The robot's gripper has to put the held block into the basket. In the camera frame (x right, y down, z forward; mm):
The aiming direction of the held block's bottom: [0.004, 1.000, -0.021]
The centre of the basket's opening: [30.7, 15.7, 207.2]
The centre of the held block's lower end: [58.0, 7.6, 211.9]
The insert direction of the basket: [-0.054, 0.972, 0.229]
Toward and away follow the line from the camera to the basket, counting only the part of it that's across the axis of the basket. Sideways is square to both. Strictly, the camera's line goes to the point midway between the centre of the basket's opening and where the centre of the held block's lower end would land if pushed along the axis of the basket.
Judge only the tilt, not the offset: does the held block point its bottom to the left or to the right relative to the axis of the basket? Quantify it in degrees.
6.5° right
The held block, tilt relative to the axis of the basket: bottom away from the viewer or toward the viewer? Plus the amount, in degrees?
13.4° toward
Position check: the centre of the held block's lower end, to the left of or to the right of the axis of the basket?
Right
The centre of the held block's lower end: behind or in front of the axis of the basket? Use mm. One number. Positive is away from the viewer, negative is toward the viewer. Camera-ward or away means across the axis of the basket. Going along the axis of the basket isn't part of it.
12
